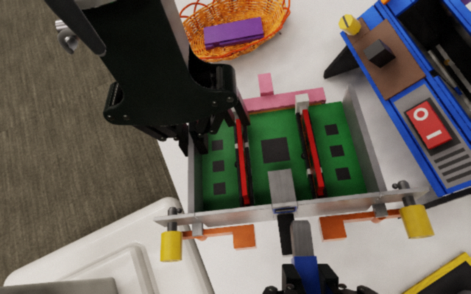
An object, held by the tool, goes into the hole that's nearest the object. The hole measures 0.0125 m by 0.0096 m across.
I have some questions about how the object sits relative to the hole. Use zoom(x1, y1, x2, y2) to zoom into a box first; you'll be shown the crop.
zoom(240, 184, 350, 294)
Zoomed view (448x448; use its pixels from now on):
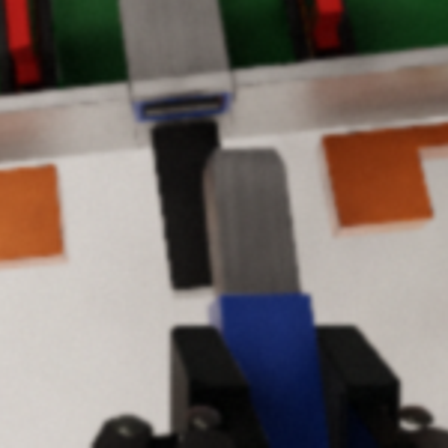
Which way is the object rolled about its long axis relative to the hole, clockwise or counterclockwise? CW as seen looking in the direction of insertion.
Clockwise
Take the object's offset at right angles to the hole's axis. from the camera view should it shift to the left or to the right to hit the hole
to the left
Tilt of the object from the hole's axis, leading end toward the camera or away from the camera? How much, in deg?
Away, 2 deg
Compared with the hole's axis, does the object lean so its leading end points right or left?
Right
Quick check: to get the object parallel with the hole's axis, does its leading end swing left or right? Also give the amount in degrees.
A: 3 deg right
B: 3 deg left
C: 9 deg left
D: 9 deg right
B
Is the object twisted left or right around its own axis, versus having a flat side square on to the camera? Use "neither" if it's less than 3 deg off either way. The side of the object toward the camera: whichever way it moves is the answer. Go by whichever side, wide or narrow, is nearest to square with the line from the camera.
Right
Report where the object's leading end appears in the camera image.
[241, 152]
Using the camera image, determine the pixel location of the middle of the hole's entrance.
[183, 108]
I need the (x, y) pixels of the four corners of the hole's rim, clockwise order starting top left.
[144, 104], [222, 96], [221, 111], [146, 119]
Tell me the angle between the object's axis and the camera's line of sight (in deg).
76 deg
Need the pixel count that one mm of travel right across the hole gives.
5.9
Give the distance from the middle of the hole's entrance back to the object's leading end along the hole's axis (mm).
9.1 mm
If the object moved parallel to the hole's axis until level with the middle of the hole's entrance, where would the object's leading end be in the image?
[232, 99]
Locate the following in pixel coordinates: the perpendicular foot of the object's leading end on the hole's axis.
[190, 161]
